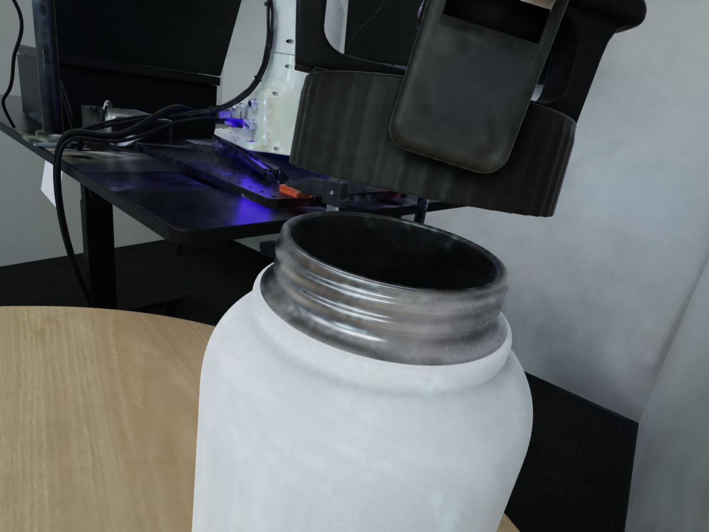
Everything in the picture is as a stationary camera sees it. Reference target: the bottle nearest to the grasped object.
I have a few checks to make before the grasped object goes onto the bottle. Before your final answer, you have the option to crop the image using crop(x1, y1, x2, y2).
crop(240, 0, 640, 400)
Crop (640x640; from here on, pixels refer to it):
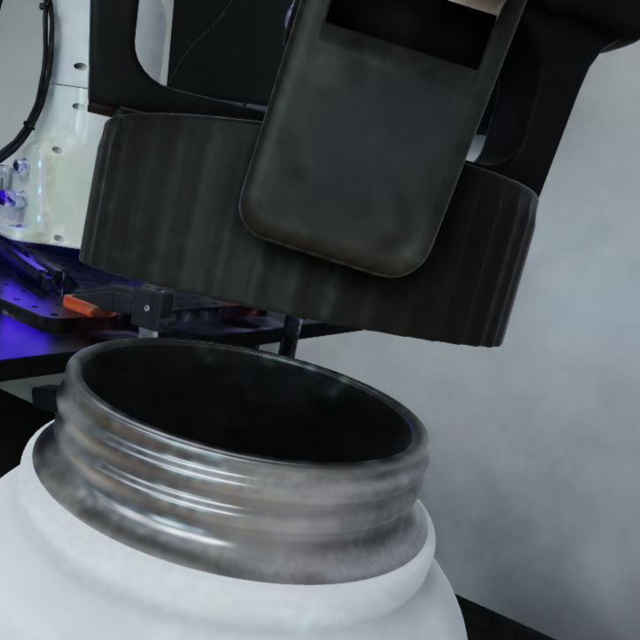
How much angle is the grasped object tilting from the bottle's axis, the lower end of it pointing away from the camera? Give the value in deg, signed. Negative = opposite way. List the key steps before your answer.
If it were straight, the grasped object would be seen about 81° from end-on
It's seen about 87° from end-on
Its back end leans 87 - 81 = 6° farther from the camera, so its lower end points closer to the camera
=> -6
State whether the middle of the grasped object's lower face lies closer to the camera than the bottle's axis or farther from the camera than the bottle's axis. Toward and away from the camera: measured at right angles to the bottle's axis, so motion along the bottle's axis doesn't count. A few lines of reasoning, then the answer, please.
Lower end at [284, 299], bottle at [248, 388]
Gap along the axis ≈ 13.0 mm
Pushed straight on, it lands at [268, 373]
Its miss has a component of 18.2 px farther from the camera
Scale that way ≈ 1.65 px/mm
Offset = 18.2 / 1.65 = 11.0 mm
=> Farther
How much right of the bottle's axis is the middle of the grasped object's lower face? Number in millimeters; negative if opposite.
+2.7
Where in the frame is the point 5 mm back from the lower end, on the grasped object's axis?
[290, 269]
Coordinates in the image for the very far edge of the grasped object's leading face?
[284, 290]
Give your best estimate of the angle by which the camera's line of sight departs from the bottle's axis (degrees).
73 degrees
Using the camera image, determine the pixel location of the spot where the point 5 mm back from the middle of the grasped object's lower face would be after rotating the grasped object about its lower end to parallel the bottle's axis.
[290, 270]
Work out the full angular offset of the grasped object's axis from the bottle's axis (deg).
6 degrees
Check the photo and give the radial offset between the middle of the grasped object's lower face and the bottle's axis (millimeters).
11.4 mm
